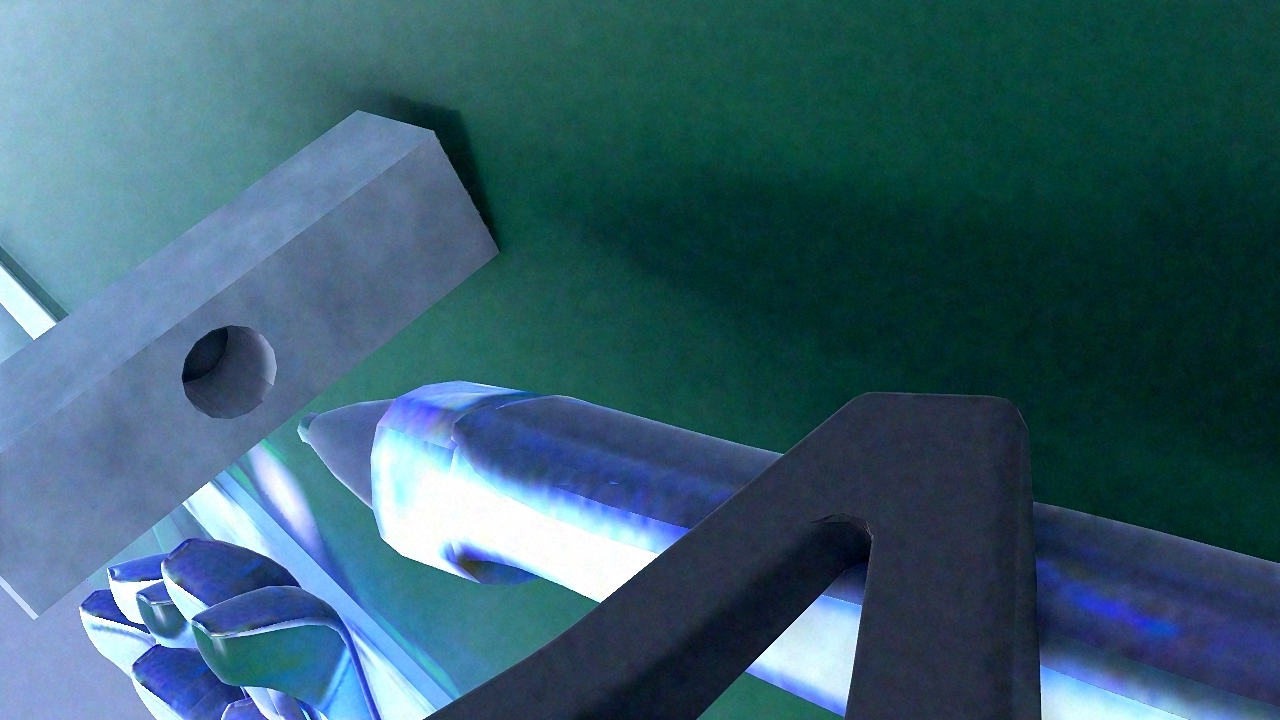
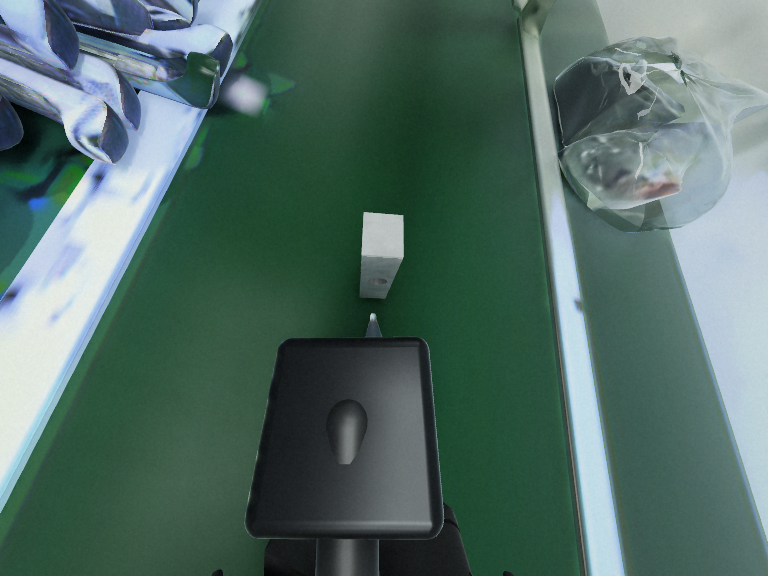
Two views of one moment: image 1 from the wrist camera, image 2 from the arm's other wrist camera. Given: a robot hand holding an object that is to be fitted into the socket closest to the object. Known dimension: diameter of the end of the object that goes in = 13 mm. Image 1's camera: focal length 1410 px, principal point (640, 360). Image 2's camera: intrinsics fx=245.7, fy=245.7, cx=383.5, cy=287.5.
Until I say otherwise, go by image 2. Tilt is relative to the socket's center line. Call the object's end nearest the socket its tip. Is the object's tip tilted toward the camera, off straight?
Yes.

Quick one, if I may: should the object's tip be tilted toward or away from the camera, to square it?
Away

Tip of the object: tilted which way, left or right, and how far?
2.6° to the left

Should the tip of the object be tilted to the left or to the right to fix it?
The tip should be tilted to the right.

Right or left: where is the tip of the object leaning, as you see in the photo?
left

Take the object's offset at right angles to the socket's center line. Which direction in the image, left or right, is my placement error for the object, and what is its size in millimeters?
Left, 2 mm

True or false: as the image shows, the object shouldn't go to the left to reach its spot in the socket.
True

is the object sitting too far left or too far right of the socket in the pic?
too far left
